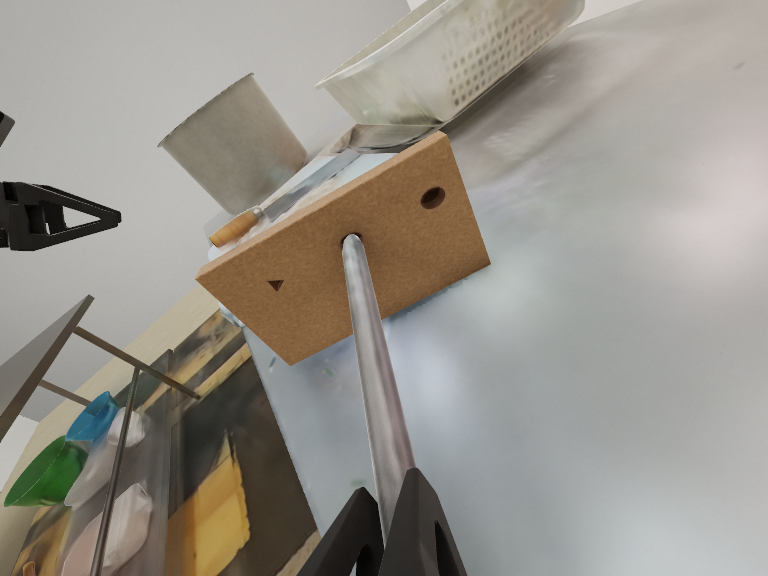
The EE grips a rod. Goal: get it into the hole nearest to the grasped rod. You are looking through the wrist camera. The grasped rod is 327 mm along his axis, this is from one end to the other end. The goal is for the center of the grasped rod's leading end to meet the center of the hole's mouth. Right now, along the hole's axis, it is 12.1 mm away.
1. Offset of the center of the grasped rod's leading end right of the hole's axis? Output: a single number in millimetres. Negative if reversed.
-0.1
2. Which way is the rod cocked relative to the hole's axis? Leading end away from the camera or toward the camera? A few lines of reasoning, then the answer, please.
If it were straight, the rod would be seen about 26° from end-on
It's seen about 36° from end-on
Its back end leans 36 - 26 = 10° away from the camera, so its leading end points toward the camera
Final answer: toward
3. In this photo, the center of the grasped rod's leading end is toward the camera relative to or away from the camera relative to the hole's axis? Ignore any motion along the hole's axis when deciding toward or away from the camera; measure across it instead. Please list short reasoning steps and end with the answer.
Leading end at x=350, y=237, hole at x=351, y=242
Gap along the axis ≈ 12.1 mm
Pushed straight in, it lands at x=348, y=229
Its miss has a component of 13.8 px toward the camera
Scale that way ≈ 1.32 px/mm
Offset = 13.8 / 1.32 = 10.5 mm
Final answer: toward
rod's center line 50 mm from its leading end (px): x=361, y=290
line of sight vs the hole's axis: 27°
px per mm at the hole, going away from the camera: 1.3
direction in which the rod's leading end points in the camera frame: [-0.19, -0.69, 0.69]
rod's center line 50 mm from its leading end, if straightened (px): x=359, y=278
